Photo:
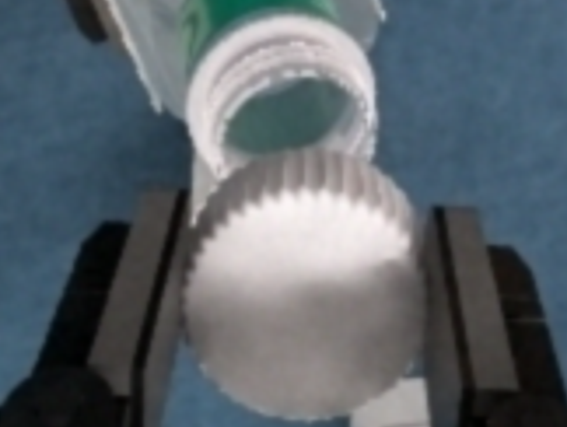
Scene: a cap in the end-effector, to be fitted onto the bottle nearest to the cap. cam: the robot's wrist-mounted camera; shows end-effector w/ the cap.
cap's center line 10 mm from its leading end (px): (306,295)
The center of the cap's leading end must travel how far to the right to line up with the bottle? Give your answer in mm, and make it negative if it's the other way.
3.8
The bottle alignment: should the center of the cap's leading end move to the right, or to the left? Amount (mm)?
3.8 mm right
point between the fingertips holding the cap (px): (305,274)
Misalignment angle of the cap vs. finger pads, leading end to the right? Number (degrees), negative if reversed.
0
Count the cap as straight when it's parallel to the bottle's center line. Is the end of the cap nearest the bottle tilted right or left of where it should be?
right
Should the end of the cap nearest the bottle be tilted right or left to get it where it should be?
left
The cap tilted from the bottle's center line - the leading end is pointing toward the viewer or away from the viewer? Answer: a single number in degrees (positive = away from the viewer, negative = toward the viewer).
10
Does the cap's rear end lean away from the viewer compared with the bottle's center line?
no
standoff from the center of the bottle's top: 31.6 mm
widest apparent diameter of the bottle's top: 167 px
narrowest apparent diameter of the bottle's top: 141 px
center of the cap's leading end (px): (307,257)
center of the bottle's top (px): (296,144)
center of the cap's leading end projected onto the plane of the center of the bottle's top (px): (274,146)
